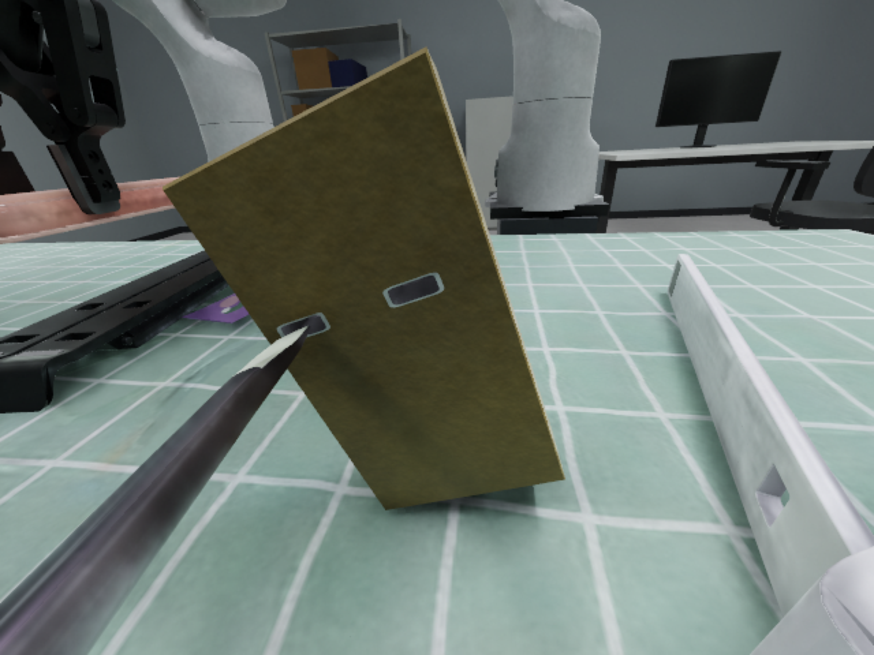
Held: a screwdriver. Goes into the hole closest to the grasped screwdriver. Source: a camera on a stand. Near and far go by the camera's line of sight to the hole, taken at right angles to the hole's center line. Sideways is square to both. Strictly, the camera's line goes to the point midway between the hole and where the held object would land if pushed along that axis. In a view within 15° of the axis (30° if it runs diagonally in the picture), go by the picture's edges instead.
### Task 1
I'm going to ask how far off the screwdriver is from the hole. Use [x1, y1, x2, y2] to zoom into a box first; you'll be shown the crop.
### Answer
[160, 290, 340, 470]
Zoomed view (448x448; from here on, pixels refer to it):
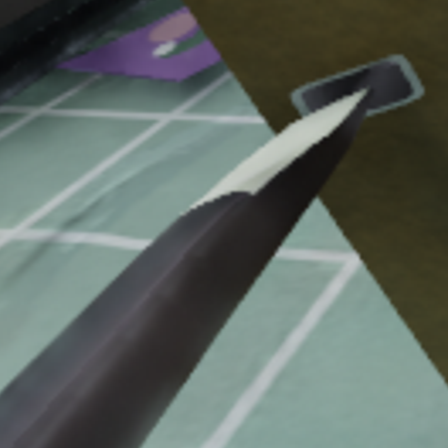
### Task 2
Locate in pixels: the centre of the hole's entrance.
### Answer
(356, 93)
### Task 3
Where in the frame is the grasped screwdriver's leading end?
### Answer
(333, 109)
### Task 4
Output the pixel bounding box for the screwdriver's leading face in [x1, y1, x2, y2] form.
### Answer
[291, 86, 375, 131]
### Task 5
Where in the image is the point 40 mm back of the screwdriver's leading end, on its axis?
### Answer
(115, 369)
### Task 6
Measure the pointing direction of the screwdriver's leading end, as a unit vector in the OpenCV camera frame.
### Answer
[-0.15, -0.27, 0.95]
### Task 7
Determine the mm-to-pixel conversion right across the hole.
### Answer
11.4
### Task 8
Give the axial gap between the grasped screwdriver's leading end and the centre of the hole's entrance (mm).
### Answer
2.3 mm
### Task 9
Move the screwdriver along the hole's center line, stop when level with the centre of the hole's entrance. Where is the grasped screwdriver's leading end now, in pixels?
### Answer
(344, 97)
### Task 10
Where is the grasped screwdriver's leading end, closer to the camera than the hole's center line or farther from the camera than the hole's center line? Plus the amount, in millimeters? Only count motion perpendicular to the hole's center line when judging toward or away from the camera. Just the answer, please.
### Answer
Farther, 1.1 mm
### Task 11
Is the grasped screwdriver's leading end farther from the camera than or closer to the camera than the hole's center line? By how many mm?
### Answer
Farther, 1.1 mm
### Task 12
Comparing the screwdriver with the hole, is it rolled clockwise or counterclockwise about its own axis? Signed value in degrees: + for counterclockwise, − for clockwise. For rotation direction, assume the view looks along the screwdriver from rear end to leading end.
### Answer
+2
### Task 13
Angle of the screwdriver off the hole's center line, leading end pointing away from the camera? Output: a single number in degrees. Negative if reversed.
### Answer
+18
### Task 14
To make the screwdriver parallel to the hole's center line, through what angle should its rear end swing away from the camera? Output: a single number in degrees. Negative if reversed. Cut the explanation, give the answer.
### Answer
+18
